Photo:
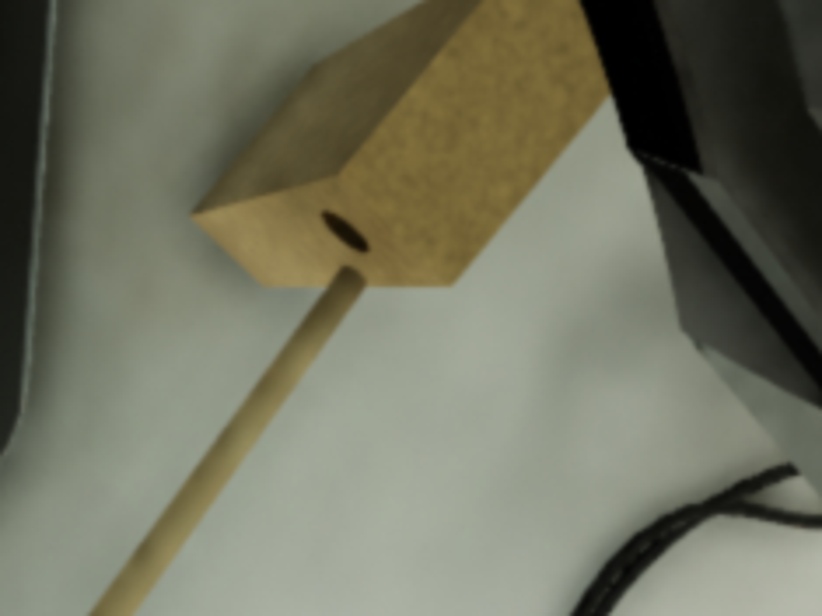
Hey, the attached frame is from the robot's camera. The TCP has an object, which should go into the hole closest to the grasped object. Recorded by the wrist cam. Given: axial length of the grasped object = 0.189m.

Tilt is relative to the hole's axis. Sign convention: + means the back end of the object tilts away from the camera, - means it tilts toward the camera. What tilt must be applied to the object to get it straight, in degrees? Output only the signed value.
+10
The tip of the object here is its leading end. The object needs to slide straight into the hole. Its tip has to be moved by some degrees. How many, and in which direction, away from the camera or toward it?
10 degrees, toward the camera.
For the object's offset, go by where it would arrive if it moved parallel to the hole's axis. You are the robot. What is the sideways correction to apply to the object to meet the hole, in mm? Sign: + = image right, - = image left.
-4.6 mm
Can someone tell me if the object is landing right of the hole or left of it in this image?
It's landing right of it.
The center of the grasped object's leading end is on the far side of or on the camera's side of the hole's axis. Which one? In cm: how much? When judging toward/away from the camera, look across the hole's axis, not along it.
Far side, 0.23 cm
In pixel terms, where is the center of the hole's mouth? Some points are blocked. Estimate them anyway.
[345, 232]
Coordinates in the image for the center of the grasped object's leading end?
[353, 276]
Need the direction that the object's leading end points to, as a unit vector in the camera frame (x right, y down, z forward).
[0.57, -0.80, 0.19]
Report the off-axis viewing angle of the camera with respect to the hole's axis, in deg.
74 deg
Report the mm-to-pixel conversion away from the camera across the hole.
2.2
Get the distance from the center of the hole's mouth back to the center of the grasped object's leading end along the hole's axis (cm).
0.31 cm
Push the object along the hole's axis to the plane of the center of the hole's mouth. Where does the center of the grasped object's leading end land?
[368, 258]
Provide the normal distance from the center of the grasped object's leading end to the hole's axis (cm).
0.52 cm
